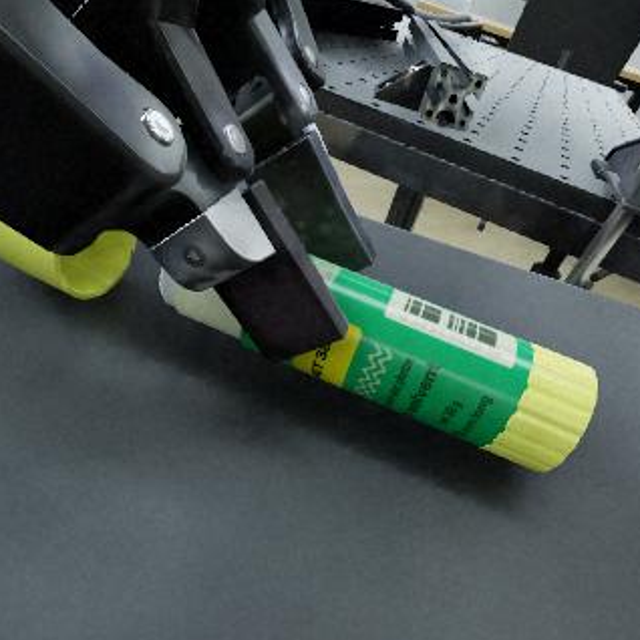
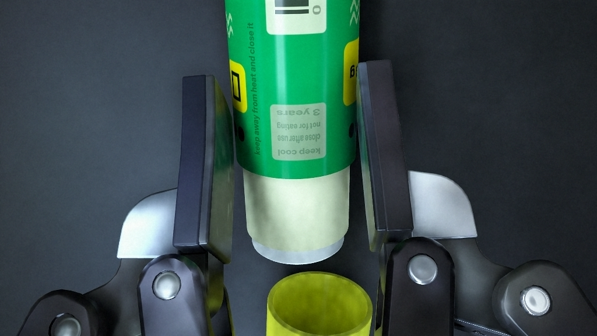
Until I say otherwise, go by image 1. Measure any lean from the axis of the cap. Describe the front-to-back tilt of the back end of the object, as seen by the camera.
Leaning away from the camera

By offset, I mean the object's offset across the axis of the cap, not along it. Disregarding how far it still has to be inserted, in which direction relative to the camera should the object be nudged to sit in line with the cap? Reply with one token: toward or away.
toward

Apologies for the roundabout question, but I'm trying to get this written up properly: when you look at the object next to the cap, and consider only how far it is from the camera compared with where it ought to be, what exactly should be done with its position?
Move it closer to the camera

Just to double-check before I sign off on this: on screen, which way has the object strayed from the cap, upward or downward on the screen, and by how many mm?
Upward, 6.5 mm

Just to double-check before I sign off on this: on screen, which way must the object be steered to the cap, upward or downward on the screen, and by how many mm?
Downward, 6.5 mm

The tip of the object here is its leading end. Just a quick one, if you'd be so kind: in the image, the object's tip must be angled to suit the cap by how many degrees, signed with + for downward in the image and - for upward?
-3°

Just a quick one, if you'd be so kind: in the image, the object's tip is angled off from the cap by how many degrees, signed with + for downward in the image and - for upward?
+3°

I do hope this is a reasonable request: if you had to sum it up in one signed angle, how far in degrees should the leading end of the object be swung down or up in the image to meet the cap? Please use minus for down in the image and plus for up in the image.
+3°
